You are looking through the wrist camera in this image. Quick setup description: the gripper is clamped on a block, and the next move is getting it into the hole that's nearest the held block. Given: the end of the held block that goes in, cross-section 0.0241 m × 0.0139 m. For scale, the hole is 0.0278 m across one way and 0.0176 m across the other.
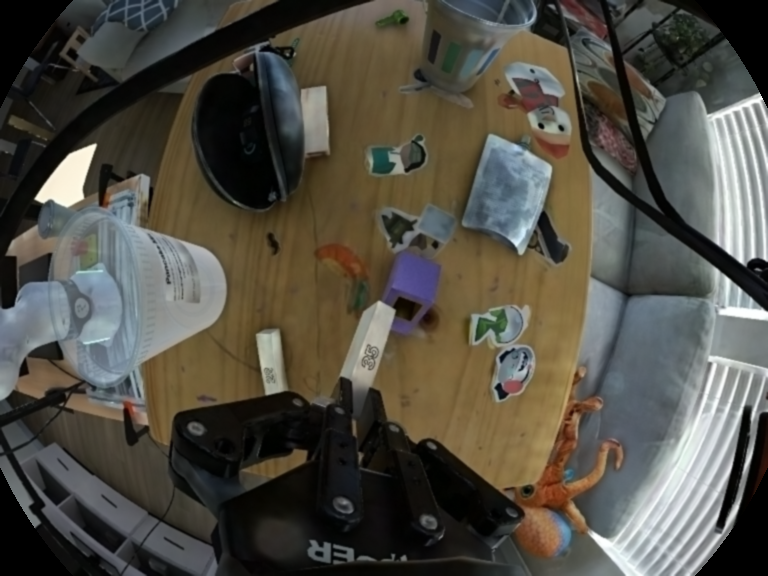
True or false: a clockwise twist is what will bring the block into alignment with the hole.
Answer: False
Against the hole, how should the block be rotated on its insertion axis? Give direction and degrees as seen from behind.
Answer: Anticlockwise 16°
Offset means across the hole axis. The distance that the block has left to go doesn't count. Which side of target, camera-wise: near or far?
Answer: Near.
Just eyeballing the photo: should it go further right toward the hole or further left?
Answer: It should go further right.
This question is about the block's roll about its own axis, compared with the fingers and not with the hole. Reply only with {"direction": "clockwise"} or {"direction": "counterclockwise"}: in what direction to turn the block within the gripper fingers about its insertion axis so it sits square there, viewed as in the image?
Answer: {"direction": "counterclockwise"}
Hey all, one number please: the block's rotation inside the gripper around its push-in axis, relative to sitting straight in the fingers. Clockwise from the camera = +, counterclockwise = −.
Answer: 8°
